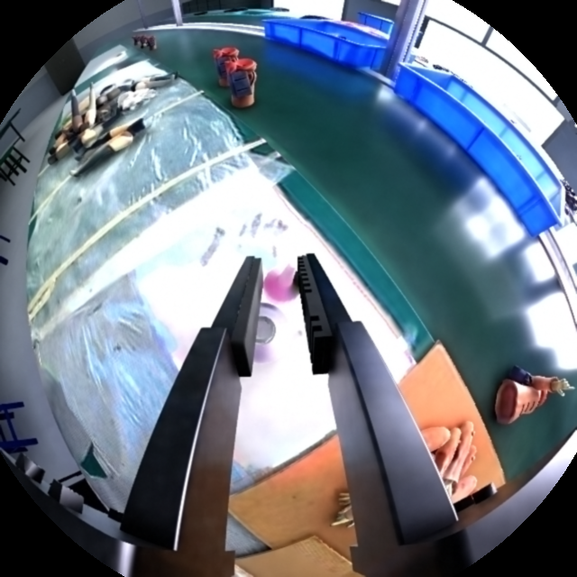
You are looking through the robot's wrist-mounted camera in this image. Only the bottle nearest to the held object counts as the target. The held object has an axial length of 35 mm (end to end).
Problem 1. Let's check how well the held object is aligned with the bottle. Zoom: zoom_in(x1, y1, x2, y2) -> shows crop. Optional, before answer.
zoom_in(210, 230, 360, 380)
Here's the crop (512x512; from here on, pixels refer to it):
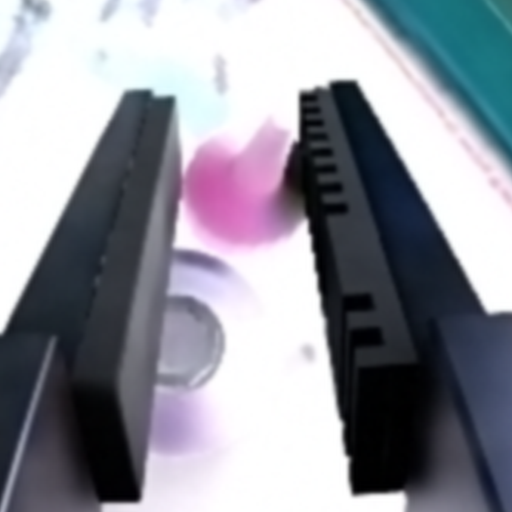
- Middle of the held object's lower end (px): (240, 201)
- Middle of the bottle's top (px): (170, 339)
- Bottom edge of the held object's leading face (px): (239, 262)
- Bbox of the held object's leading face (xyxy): [179, 141, 301, 262]
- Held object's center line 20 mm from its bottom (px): (259, 160)
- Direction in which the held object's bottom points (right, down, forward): [-0.14, 0.23, 0.96]
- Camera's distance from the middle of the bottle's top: 10.4 cm
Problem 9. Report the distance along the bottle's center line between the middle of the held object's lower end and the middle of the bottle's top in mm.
Hard to tell from nearly end-on: roughly 0 to 7 mm. A side view would help.
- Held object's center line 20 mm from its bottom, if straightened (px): (241, 150)
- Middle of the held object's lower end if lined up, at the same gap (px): (168, 337)
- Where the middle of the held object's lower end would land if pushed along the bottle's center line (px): (240, 206)
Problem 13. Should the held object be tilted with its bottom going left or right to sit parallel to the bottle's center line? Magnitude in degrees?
6° right
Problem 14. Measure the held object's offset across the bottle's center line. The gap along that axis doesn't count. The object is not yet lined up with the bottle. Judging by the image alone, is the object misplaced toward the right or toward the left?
Toward the right
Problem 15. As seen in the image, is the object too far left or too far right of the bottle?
Too far right
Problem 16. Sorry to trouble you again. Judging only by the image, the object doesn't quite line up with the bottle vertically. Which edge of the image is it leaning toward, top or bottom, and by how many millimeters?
Top, 18.4 mm
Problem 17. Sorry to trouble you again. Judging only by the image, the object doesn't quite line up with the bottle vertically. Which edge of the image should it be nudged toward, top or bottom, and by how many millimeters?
Bottom, 18.4 mm
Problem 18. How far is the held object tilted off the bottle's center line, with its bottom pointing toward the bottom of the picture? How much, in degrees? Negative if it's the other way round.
-3
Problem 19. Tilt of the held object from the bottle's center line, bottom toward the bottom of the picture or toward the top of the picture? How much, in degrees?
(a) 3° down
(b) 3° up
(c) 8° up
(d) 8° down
b
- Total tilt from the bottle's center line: 6°
